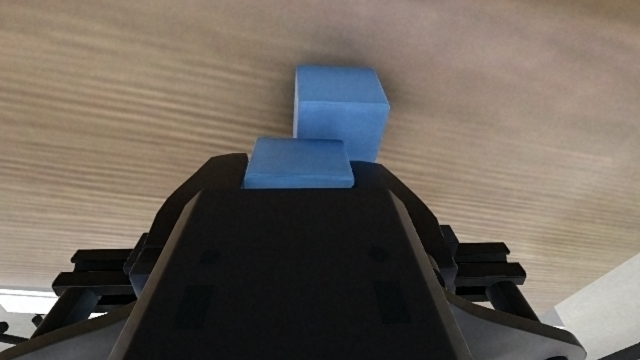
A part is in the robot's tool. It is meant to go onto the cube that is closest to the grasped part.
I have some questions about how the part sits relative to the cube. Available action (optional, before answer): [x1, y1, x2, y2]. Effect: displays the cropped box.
[230, 0, 520, 290]
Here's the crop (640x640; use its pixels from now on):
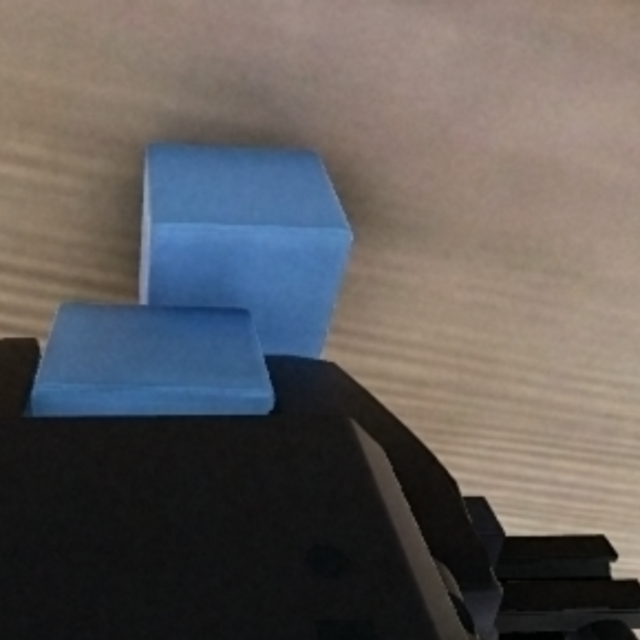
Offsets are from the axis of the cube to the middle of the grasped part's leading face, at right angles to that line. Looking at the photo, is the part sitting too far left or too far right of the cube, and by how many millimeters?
Too far left, 15 mm
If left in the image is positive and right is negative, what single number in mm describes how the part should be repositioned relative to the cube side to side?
-15 mm
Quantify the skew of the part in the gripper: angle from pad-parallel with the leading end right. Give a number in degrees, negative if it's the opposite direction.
-1
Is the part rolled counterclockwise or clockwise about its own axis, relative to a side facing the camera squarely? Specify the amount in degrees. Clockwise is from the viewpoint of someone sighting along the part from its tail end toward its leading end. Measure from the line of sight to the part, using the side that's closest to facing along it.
3° clockwise
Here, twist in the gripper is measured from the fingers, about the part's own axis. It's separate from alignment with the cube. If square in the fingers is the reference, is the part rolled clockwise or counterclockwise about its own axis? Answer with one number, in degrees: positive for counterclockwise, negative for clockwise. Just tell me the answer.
-3
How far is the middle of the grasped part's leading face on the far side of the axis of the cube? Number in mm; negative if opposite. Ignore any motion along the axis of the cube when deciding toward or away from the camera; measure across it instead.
10
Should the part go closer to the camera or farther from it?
Closer
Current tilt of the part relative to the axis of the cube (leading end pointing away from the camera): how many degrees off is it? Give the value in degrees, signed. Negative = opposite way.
16
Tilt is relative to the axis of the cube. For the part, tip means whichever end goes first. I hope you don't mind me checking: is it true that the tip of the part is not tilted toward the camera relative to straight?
Yes
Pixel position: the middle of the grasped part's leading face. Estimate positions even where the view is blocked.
(152, 386)
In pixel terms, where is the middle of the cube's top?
(241, 311)
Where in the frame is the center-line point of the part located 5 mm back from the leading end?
(152, 401)
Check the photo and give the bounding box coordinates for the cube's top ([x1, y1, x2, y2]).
[142, 226, 356, 381]
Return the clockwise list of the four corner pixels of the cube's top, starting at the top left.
(149, 226), (356, 234), (316, 381), (142, 377)
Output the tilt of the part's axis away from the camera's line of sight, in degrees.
29
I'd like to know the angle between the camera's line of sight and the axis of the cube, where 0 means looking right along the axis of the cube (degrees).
39
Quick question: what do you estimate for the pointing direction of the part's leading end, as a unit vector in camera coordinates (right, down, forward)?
[-0.06, -0.49, 0.87]
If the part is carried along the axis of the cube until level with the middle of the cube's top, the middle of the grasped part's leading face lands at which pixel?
(151, 367)
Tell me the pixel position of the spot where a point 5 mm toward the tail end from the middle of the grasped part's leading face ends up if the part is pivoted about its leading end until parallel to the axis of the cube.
(152, 408)
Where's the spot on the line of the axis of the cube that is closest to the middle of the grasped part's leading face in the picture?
(244, 329)
